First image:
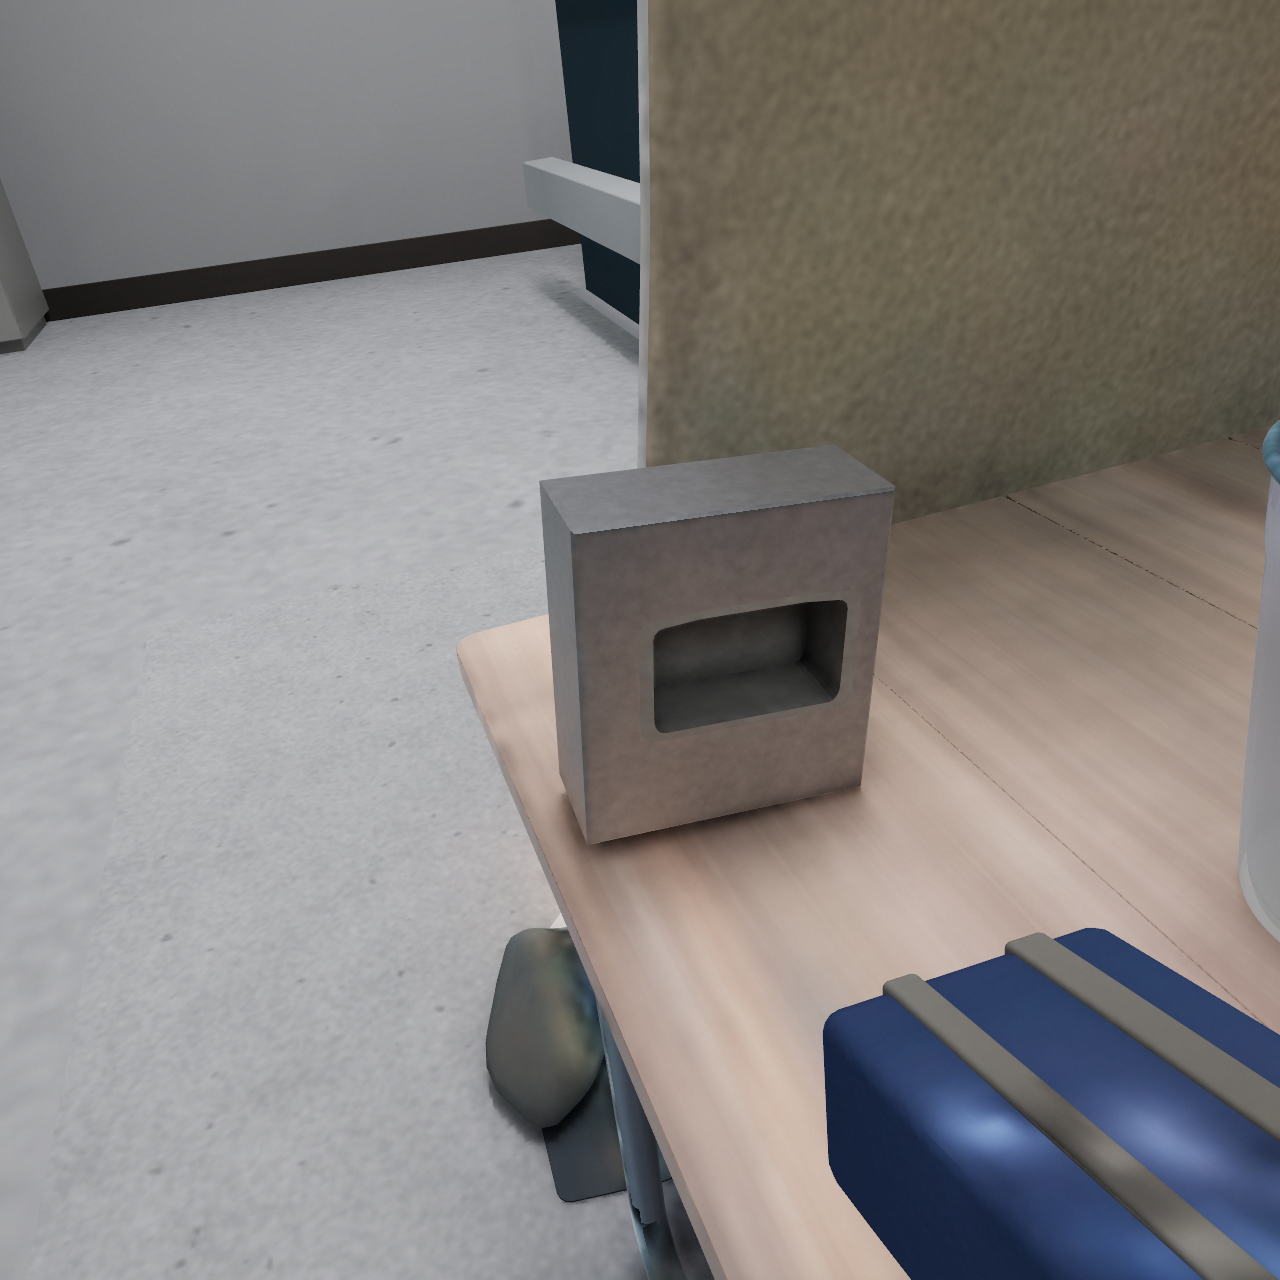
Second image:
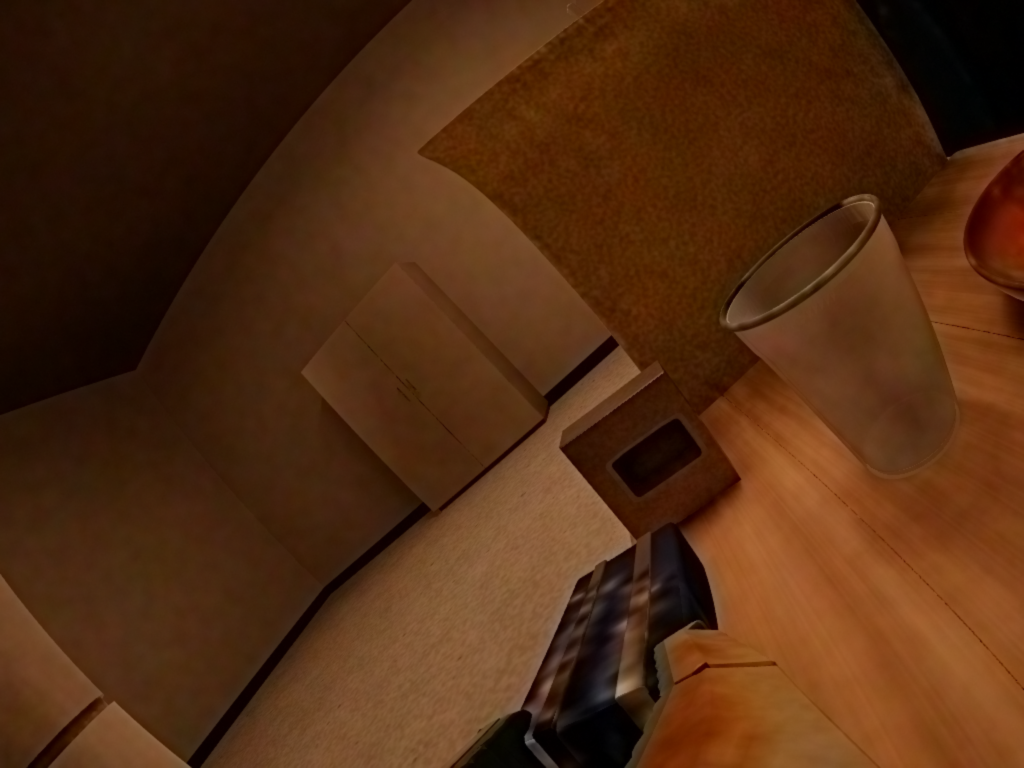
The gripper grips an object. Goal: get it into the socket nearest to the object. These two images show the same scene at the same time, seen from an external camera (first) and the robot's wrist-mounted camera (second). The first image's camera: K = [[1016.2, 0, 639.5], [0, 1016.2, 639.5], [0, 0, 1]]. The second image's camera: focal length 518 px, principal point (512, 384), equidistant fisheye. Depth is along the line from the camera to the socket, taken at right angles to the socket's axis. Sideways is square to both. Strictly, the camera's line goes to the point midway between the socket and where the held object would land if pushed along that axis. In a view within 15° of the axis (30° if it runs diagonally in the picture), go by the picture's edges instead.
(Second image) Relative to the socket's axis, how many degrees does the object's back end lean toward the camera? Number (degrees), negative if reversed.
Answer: 16

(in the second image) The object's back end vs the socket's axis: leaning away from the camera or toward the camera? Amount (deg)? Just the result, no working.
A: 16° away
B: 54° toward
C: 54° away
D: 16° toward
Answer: D

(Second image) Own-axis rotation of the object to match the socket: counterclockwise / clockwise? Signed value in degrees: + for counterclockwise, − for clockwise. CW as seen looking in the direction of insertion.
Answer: 1

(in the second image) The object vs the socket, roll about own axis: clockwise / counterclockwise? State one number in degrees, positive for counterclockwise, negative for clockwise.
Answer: -1

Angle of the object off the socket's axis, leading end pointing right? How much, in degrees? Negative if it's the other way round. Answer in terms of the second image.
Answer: 2
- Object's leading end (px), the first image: (963, 1039)
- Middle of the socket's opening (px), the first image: (751, 665)
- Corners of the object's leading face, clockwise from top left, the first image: (816, 1001), (1094, 911), (1089, 1071), (824, 1174)
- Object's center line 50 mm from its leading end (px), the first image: (1223, 1266)
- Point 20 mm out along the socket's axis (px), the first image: (779, 701)
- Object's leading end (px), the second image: (640, 574)
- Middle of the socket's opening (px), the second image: (656, 458)
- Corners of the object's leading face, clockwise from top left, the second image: (575, 577), (670, 517), (705, 569), (611, 626)
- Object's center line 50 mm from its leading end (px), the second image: (636, 616)
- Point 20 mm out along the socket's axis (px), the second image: (659, 469)
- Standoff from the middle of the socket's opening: 138.7 mm
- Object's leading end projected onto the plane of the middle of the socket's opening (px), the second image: (628, 463)
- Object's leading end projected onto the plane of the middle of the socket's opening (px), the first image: (689, 647)

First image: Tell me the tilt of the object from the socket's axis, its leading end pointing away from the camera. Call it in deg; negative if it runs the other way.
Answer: 11

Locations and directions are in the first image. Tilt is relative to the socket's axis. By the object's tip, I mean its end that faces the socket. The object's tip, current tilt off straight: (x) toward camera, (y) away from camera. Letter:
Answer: y

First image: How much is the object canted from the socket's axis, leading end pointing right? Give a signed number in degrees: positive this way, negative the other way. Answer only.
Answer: -12
